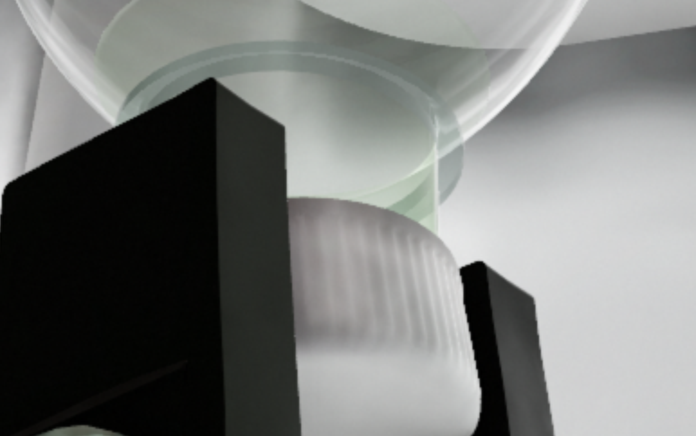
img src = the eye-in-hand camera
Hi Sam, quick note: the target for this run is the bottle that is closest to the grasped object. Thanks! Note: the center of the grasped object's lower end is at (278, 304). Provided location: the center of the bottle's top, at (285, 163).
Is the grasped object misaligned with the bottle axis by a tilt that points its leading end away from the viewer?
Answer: yes

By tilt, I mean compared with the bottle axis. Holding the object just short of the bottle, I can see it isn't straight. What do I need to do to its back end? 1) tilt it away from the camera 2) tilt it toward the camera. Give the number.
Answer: 1

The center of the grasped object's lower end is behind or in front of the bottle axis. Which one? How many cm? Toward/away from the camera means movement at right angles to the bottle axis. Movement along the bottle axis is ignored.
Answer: behind, 0.04 cm

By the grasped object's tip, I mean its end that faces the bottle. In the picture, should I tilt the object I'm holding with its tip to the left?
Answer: No

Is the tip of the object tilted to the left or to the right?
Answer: The tip is tilted to the left.
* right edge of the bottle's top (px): (464, 172)
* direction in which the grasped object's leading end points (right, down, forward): [-0.05, -0.77, 0.64]
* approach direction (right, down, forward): [0.09, -0.81, 0.58]
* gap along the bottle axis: 1.25 cm
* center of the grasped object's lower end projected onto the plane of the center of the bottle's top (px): (285, 166)
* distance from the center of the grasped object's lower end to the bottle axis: 0.04 cm
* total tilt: 9 degrees
